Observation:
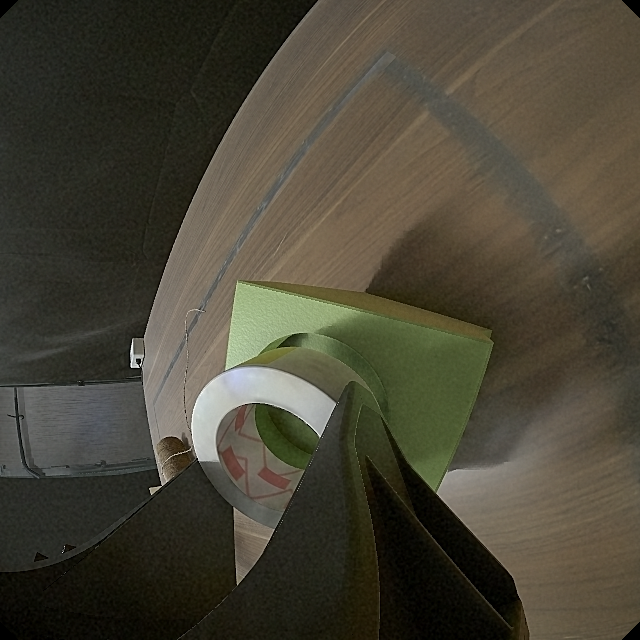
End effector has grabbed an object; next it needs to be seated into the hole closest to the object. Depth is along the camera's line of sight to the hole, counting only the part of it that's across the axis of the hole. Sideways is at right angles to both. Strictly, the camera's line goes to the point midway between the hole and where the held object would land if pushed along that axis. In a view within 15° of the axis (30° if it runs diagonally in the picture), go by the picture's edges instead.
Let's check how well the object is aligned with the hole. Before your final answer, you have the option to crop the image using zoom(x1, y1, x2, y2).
zoom(120, 250, 420, 550)
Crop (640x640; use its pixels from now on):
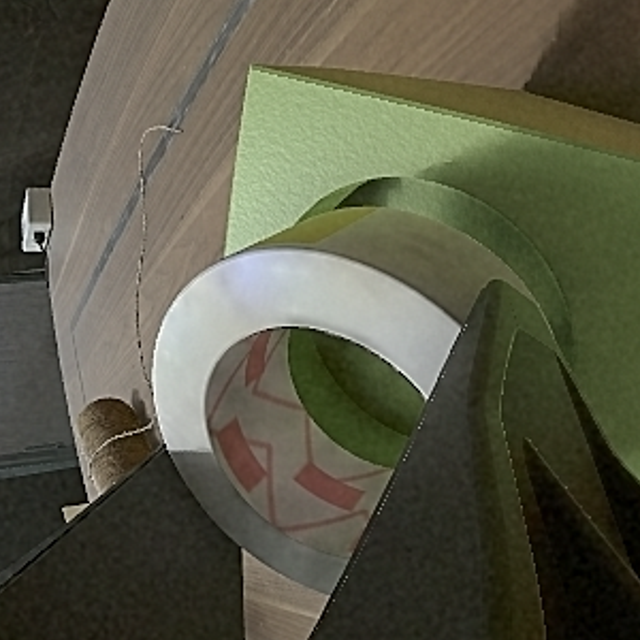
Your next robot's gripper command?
Tilt the object's tail end 3 degrees left, pivoting on its leading end. Shift the object 2.3 mm left and 2.3 mm toward the camera. Then slide it straight in.
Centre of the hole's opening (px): [405, 343]
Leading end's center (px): [386, 377]
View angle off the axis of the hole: 32 degrees
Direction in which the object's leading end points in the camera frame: [0.31, -0.12, 0.94]
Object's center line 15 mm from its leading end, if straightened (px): [350, 412]
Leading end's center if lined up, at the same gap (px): [385, 361]
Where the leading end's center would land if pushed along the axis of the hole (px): [406, 357]
